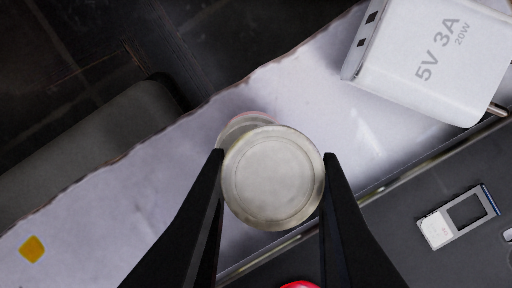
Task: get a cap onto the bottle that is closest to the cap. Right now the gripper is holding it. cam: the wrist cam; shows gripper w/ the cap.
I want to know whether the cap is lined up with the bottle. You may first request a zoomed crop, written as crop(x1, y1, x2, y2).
crop(190, 60, 370, 240)
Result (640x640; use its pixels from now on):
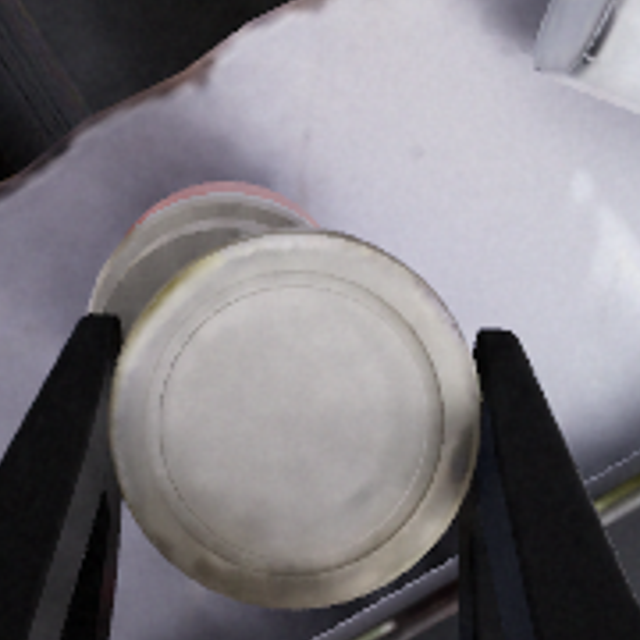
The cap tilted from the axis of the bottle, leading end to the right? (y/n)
Yes
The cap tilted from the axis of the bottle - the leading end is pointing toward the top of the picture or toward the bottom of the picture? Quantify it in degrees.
5° down
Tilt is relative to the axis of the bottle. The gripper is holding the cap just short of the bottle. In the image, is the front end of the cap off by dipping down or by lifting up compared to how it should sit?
down
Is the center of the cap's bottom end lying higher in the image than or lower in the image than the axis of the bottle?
Lower
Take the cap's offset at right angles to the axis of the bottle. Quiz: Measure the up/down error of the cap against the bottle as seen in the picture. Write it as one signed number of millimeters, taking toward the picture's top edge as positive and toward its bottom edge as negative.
-3 mm
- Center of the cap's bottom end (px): [294, 403]
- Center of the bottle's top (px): [223, 359]
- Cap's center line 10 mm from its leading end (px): [292, 423]
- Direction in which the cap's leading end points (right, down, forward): [0.06, -0.10, 0.99]
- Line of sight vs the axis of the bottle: 13°
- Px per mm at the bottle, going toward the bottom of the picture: 10.5
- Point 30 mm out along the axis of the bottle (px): [216, 449]
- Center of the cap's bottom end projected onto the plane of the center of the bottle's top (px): [293, 393]
